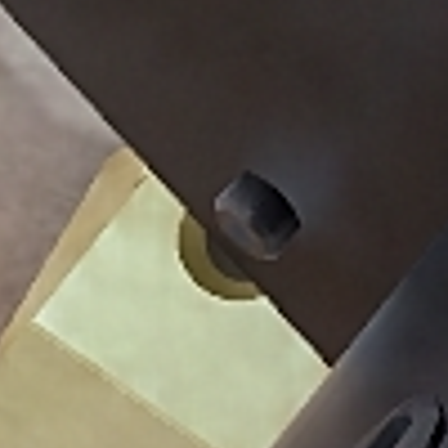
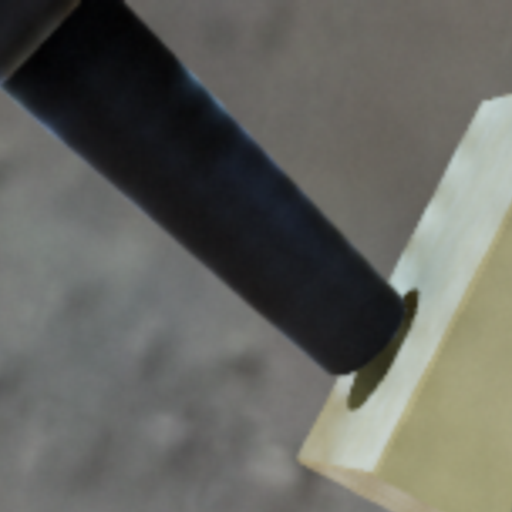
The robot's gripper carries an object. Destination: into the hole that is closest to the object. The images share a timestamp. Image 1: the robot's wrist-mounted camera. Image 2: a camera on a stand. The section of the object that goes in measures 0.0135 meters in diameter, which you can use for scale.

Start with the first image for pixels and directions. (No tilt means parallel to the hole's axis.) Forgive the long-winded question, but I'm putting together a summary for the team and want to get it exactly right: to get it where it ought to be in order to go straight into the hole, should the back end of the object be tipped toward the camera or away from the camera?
Away

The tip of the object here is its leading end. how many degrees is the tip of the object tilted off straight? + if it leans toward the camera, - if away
-12°

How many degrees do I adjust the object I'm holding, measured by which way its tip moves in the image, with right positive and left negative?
13°

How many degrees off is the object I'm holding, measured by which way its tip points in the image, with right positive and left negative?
-13°
